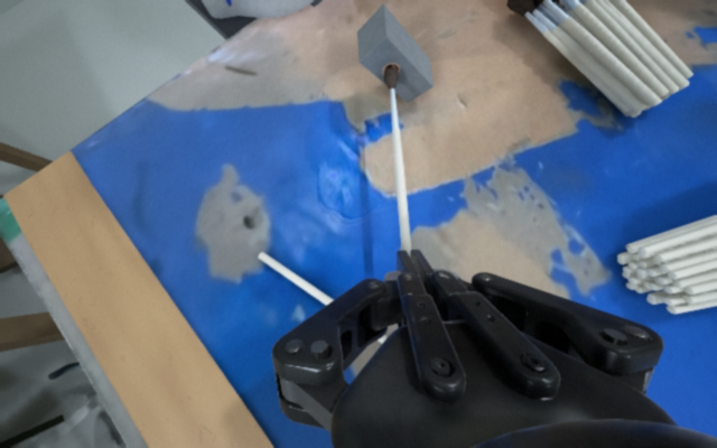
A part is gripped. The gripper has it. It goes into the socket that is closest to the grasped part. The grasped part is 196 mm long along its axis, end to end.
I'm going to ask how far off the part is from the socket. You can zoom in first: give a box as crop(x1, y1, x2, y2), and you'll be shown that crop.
crop(310, 10, 430, 130)
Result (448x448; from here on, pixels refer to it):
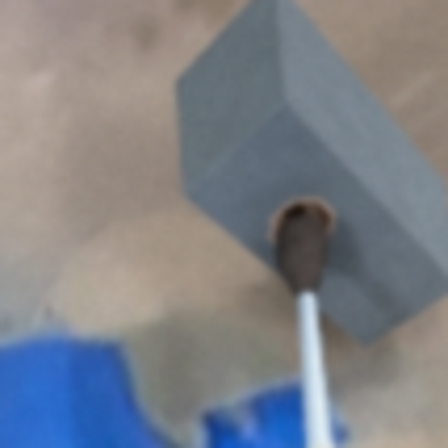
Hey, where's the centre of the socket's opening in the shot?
(301, 226)
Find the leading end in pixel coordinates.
(299, 223)
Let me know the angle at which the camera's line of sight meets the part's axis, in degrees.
45
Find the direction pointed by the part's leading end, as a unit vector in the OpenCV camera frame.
[-0.05, -0.98, 0.21]
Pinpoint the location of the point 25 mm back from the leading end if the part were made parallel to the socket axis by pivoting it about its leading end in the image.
(308, 317)
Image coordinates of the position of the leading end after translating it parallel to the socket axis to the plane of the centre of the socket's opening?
(298, 214)
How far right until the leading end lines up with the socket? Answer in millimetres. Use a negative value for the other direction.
+0.5
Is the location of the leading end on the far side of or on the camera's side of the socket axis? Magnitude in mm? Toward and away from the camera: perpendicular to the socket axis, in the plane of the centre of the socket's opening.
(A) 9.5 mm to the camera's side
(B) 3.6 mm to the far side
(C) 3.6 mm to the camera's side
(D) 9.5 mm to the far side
C
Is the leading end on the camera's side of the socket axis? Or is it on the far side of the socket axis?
Camera's side
